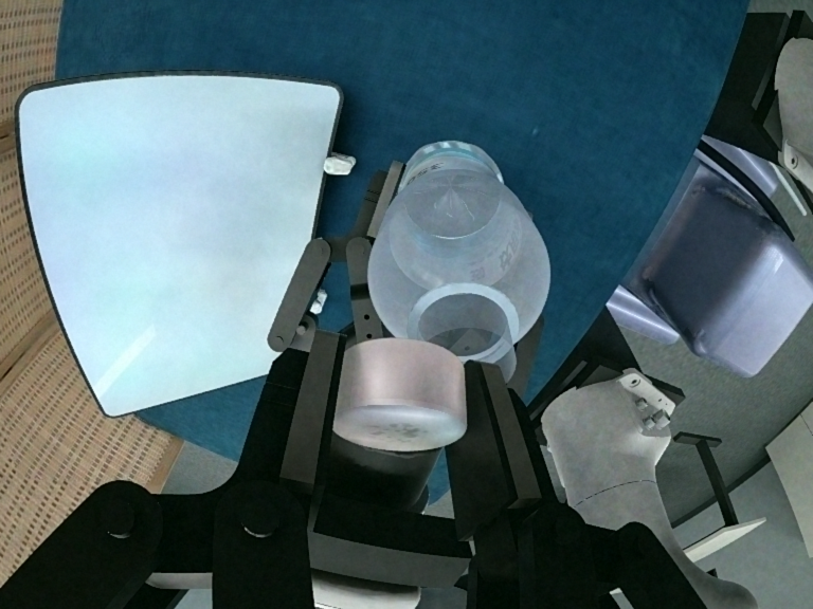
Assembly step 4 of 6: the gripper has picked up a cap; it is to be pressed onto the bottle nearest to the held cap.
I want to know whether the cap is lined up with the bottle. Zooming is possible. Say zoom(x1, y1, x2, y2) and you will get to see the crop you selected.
zoom(140, 100, 510, 470)
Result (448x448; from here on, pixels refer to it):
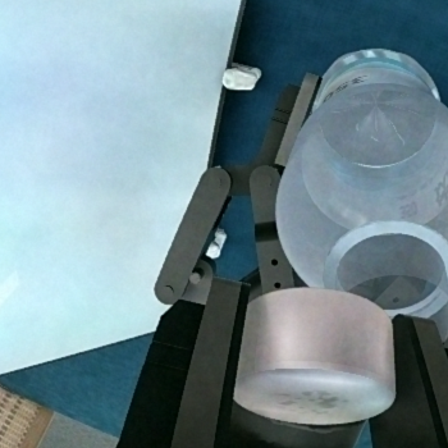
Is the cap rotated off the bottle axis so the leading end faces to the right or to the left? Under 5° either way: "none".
none
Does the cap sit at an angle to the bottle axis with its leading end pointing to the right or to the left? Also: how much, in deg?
2° left
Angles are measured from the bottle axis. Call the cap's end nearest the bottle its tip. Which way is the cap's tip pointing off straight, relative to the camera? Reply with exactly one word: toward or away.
toward
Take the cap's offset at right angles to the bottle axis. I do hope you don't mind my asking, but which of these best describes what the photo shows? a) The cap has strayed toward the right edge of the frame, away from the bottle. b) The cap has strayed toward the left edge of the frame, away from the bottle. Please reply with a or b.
b
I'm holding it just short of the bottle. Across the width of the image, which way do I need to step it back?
To the right.
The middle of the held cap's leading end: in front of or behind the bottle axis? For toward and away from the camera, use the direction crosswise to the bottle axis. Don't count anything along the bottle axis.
In front
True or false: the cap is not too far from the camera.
True
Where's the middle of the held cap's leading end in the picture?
(315, 330)
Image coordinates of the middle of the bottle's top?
(391, 279)
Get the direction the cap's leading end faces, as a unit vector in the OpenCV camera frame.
[0.04, -0.77, 0.64]
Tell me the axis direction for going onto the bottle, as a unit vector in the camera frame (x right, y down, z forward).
[0.08, -0.58, 0.81]
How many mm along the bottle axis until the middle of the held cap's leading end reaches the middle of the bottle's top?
17.2 mm
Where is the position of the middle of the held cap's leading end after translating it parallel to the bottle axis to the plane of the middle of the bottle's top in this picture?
(322, 274)
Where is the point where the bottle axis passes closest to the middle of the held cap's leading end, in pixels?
(394, 335)
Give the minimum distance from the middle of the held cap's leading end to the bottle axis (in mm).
15.5
